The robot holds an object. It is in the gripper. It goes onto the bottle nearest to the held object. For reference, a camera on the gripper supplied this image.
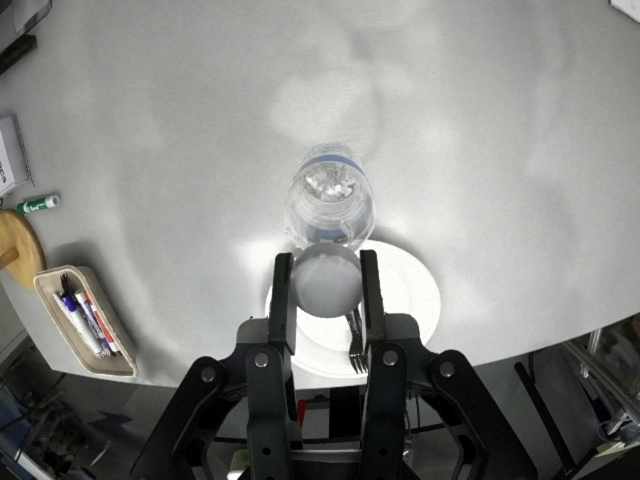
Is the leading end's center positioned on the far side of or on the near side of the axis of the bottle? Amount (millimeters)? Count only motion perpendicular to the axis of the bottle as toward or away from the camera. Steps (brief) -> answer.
Leading end at (327,273), bottle at (328,244)
Gap along the axis ≈ 32.2 mm
Pushed straight on, it lands at (328,241)
Its miss has a component of 2.8 px to the near side
Scale that way ≈ 1.8 px/mm
Offset = 2.8 / 1.8 = 1.6 mm
Final answer: near side, 1.6 mm
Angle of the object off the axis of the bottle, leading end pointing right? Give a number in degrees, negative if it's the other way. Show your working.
Leading end at (327,273)
10 mm back along its center line: (326,286)
If it were straight, that would be at (327,286)
The difference has a component of 0.3 px left
At about 2.6 px/mm, that's 0.3 / 2.6 = 0.1 mm
Its tail end leans asin(0.1 / 10) = 1° that way, so its leading end points right
Final answer: 1
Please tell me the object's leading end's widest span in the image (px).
72 px
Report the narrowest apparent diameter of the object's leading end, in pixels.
61 px
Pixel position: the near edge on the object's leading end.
(328,240)
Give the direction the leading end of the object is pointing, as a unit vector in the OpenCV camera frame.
[0.05, -0.42, 0.91]
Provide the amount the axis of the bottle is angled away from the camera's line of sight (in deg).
25°
